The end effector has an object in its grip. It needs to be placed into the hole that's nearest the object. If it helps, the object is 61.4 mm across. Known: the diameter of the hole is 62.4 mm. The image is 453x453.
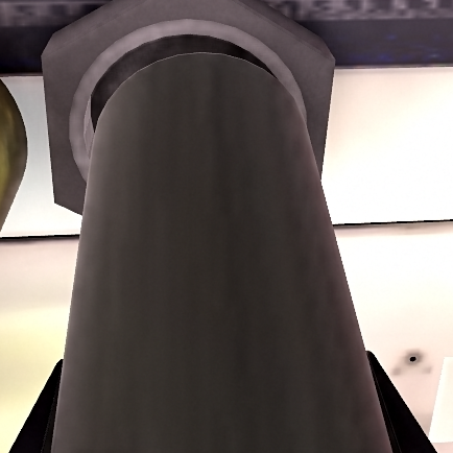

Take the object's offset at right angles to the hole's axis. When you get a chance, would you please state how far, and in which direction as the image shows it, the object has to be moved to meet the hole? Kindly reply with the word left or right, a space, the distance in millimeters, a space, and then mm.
left 3.4 mm
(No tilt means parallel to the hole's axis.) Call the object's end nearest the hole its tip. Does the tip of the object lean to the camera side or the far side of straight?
It leans to the camera side, by 5°.
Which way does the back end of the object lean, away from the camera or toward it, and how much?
Away from the camera, 5 degrees.
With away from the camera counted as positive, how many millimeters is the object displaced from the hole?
0.7 mm
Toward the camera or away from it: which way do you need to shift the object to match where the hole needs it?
Toward
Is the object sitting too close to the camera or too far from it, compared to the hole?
Too far
